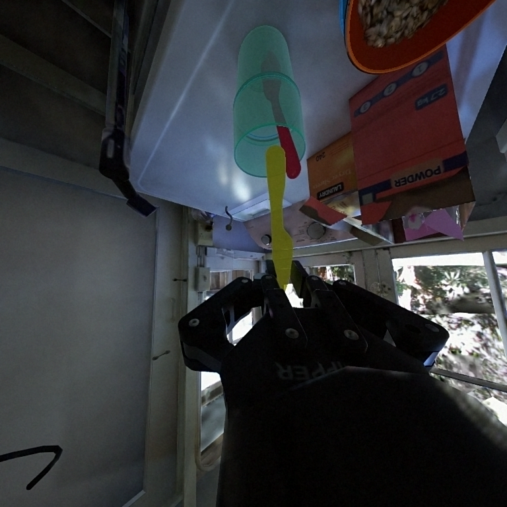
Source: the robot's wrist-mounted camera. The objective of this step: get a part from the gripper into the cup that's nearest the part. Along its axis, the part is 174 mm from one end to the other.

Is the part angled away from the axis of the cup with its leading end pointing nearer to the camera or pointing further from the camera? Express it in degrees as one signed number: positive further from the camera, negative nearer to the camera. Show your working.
Leading end at (274, 145)
50 mm back along its center line: (276, 189)
If it were straight, that would be at (277, 187)
The difference has a component of 2.0 px further from the camera
At about 0.49 px/mm, that's 2.0 / 0.49 = 4.1 mm
Its tail end leans asin(4.1 / 50) = 5° that way, so its leading end points nearer to the camera
Answer: -5

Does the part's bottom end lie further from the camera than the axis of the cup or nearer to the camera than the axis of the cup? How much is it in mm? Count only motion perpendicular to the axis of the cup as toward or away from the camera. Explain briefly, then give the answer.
Leading end at (274, 145), cup at (269, 156)
Gap along the axis ≈ 0.3 mm
Pushed straight in, it lands at (274, 145)
Its miss has a component of 10.3 px nearer to the camera
Scale that way ≈ 0.65 px/mm
Offset = 10.3 / 0.65 = 15.8 mm
Answer: 15.8 mm nearer
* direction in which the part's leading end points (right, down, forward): [-0.03, -1.00, 0.06]
